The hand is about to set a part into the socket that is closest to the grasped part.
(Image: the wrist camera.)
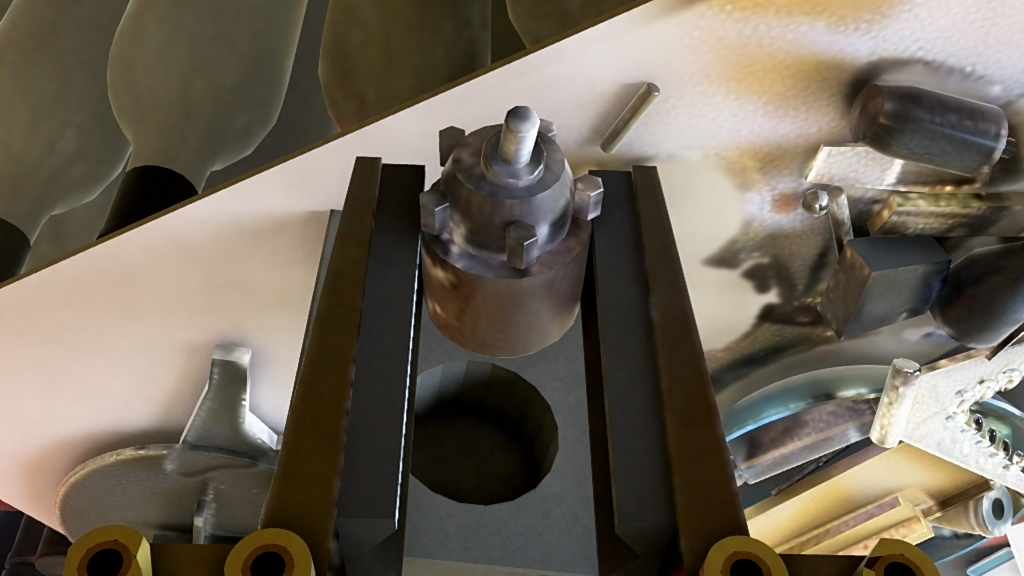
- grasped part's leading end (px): (501, 301)
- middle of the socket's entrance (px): (476, 428)
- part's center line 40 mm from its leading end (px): (509, 137)
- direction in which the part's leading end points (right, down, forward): [-0.04, 0.65, 0.76]
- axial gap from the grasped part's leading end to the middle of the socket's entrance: 29 mm
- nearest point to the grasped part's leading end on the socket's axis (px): (501, 342)
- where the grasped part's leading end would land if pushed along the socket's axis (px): (477, 390)

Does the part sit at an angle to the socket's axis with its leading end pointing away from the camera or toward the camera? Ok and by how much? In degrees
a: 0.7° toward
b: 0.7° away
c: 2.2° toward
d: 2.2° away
d

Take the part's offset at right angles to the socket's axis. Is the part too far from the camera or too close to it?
Too far from the camera, by 9 mm.

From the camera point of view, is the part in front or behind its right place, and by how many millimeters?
Behind, 9 mm

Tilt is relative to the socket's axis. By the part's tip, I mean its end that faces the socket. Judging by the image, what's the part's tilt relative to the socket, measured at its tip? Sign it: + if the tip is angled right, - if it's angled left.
7.8°

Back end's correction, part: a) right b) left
a
